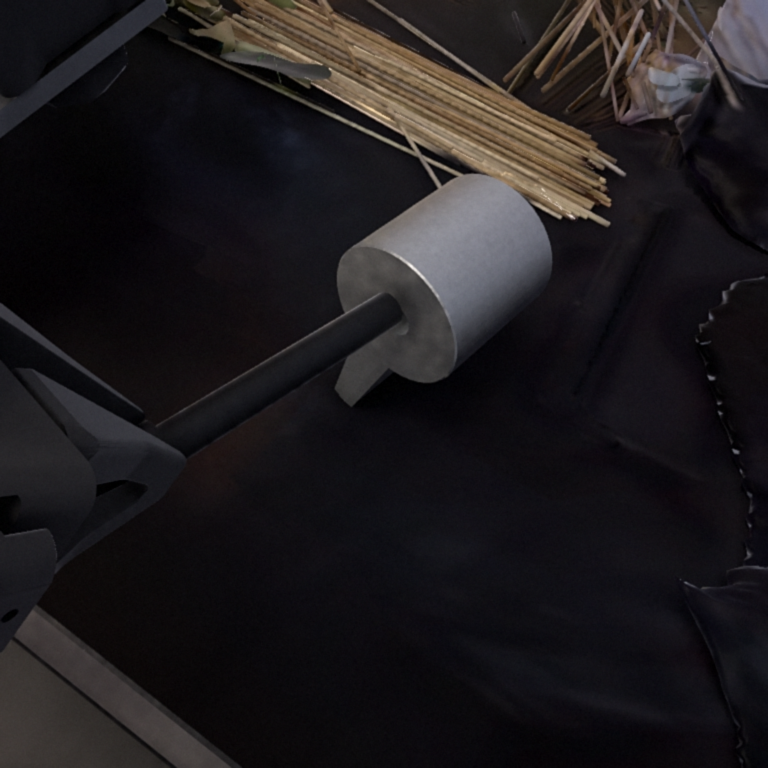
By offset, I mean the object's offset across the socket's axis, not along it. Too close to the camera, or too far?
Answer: Too close.
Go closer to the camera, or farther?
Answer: Farther.
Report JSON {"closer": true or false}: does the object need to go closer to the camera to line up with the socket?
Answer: {"closer": false}
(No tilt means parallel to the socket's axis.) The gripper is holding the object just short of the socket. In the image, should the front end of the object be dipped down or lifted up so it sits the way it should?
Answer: up
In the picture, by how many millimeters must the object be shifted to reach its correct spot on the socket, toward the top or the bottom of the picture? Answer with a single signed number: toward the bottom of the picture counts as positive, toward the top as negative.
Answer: +3 mm
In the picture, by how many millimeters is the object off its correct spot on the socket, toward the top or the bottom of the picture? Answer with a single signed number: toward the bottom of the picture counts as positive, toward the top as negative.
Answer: -3 mm
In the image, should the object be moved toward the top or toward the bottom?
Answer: Bottom
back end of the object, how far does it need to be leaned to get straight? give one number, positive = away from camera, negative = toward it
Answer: +4°
